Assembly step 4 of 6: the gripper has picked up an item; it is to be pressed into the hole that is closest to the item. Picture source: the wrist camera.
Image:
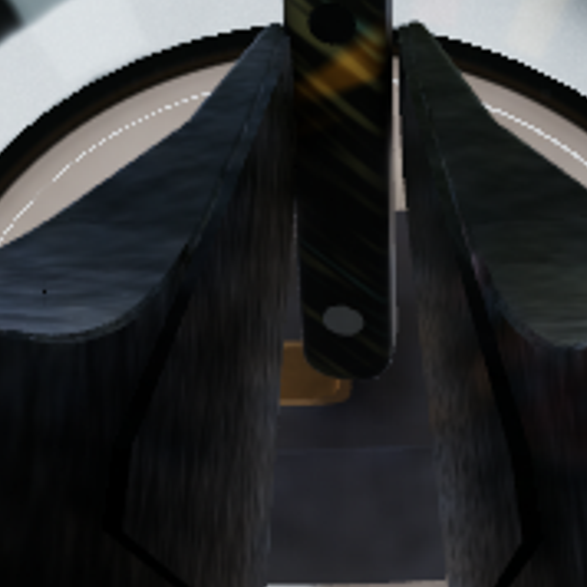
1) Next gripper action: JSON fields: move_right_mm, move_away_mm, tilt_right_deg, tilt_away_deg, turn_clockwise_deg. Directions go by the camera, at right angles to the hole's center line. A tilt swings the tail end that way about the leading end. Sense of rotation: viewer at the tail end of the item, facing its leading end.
{"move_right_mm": -9.0, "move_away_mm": 2.3, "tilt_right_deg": 1, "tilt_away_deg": 1, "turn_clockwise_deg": -10}
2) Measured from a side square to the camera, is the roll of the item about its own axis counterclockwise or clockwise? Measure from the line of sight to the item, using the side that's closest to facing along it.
Clockwise
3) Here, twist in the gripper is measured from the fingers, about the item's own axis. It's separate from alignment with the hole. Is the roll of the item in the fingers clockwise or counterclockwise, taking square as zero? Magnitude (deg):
Clockwise, 8.4°
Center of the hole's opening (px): [287, 372]
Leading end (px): [350, 364]
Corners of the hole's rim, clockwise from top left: [238, 348], [337, 346], [339, 398], [235, 399]
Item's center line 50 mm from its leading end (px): [339, 71]
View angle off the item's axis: 43.2°
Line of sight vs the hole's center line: 43.7°
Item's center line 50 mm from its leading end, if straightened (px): [343, 67]
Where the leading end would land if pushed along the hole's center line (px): [351, 381]
